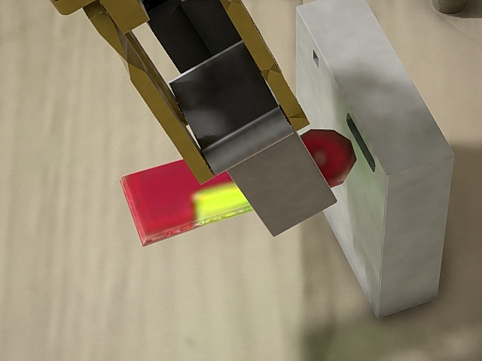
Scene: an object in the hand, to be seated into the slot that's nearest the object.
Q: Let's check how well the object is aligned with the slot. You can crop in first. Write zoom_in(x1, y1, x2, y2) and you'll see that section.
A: zoom_in(140, 20, 440, 320)
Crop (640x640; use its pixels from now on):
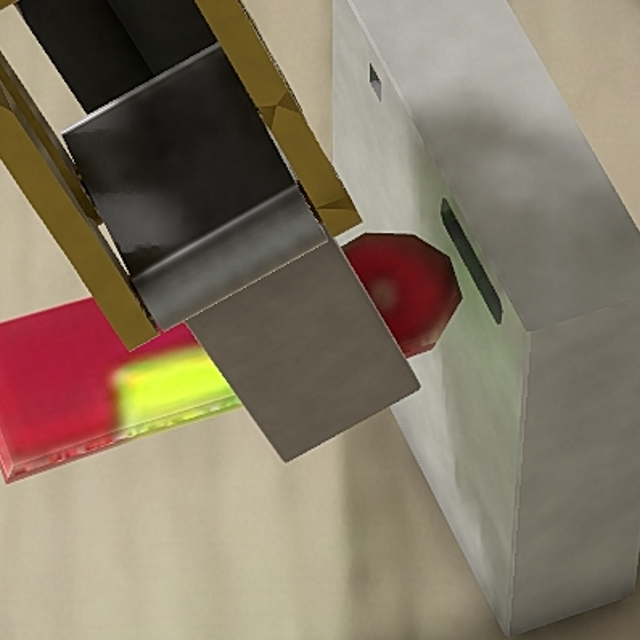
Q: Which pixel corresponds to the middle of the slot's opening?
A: [471, 260]
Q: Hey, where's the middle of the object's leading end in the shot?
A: [455, 277]
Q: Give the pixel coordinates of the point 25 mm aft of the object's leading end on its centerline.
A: [292, 323]
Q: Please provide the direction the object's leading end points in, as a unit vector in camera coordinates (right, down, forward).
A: [0.93, -0.26, 0.24]
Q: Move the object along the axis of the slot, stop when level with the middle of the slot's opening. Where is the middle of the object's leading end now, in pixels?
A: [477, 270]
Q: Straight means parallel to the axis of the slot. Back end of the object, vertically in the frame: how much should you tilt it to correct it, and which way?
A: 2°, down
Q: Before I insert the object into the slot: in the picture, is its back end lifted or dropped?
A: Lifted
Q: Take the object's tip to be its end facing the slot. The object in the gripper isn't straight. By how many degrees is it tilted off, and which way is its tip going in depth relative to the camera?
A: 3°, tip away from the camera
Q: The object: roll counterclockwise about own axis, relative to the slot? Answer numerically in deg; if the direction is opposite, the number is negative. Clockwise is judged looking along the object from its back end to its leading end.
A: -10
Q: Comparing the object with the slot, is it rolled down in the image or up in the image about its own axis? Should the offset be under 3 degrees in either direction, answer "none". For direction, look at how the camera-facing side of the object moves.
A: down
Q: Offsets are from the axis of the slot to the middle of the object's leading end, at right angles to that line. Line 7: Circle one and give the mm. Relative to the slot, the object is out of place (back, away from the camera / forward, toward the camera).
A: Forward, toward the camera, 1.5 mm
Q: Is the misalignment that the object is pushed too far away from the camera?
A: No
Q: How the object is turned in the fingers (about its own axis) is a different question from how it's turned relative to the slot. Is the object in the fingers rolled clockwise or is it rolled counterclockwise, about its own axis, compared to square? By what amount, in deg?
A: clockwise, 11 degrees
